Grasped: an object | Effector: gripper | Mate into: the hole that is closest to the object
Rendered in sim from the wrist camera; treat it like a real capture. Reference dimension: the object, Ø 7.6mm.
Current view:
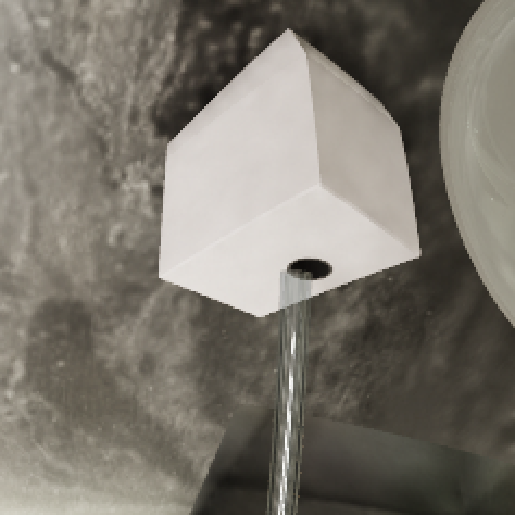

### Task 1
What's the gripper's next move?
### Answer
Tilt the object's tail end 4° right and 23° closer to the camera, pivoting on its leading end. Shift the object 3 mm right and 5 mm farther from the camera. Then slide it straight in.
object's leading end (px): [296, 271]
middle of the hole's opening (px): [309, 269]
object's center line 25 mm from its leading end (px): [291, 373]
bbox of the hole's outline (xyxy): [289, 259, 329, 278]
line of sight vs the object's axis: 83°
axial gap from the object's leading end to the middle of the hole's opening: 4 mm
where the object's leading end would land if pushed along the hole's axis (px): [295, 258]
